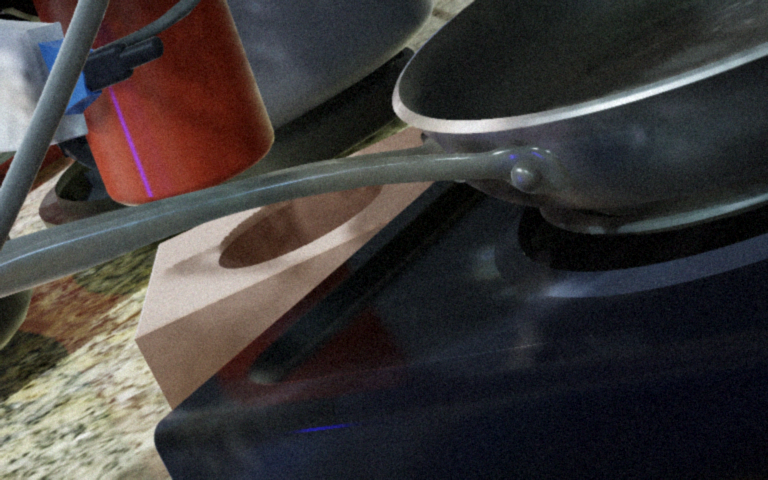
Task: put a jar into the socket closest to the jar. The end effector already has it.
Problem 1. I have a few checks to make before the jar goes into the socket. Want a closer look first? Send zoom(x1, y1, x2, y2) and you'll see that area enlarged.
zoom(10, 0, 450, 440)
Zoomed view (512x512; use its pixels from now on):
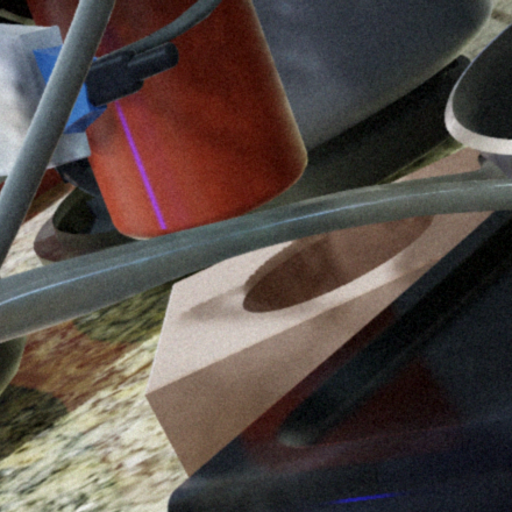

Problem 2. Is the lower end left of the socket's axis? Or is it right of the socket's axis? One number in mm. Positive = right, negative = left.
-29.0

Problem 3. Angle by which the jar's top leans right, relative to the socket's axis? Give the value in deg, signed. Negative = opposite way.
6.6

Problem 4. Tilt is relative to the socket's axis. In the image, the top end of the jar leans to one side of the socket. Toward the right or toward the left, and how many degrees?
Toward the right, 6.6°

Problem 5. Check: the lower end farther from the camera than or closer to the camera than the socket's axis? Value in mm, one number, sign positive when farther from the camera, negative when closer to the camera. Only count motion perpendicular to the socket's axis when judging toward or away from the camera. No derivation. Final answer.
10.5

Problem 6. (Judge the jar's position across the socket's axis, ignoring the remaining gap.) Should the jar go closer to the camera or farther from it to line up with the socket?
Closer

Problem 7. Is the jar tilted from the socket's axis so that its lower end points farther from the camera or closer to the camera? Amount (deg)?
Farther, 4.1°

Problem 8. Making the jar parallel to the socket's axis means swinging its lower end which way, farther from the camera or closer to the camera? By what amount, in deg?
Closer, 4.1°
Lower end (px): [214, 199]
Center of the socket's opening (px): [338, 258]
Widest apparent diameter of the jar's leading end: 195 px
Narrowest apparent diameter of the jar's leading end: 53 px
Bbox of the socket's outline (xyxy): [243, 206, 434, 312]
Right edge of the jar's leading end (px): [306, 164]
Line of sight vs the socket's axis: 76.1°
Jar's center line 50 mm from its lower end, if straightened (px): [149, 73]
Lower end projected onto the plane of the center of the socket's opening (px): [261, 289]
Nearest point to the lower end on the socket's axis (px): [291, 166]
